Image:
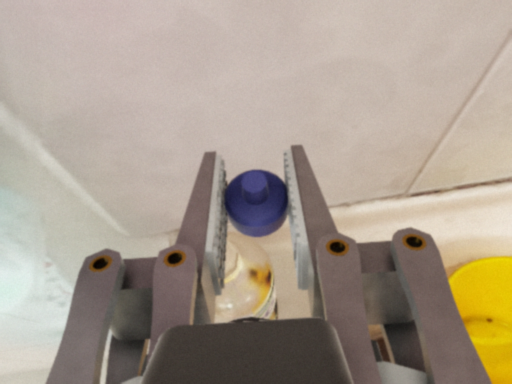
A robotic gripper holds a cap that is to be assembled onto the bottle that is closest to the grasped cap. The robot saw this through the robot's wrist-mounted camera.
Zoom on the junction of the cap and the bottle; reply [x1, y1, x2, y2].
[180, 110, 390, 320]
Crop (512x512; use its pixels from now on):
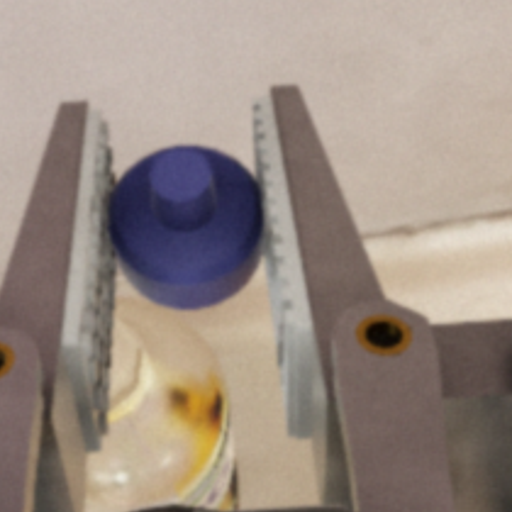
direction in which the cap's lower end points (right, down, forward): [0.06, 0.47, 0.88]
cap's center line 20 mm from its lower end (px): (181, 181)
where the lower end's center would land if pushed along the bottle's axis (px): (201, 316)
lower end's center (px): (189, 239)
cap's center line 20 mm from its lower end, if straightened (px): (180, 184)
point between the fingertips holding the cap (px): (184, 162)
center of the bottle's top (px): (91, 357)
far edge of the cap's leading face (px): (165, 178)
